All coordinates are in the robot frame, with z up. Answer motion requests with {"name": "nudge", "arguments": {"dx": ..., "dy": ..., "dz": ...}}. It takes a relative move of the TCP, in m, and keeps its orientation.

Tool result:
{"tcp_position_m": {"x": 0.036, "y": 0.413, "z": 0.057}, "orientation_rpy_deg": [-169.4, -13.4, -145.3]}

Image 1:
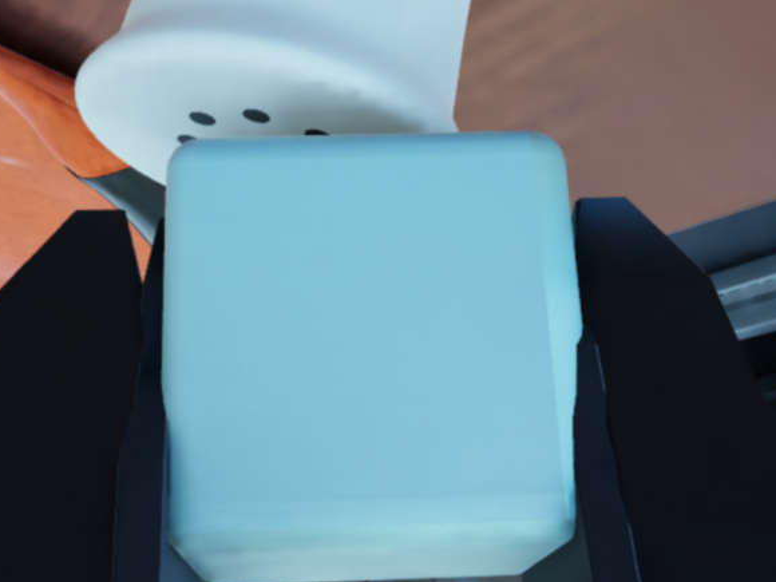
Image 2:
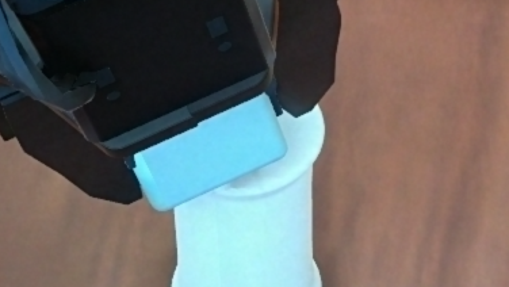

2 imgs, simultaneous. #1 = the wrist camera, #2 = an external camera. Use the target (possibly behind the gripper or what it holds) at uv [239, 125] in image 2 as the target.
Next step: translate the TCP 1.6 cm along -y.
{"name": "nudge", "arguments": {"dx": 0.000, "dy": -0.016, "dz": 0.000}}
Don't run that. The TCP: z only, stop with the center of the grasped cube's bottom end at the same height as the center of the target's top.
{"name": "nudge", "arguments": {"dx": 0.000, "dy": 0.000, "dz": -0.003}}
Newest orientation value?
[-169.4, -13.4, -145.3]
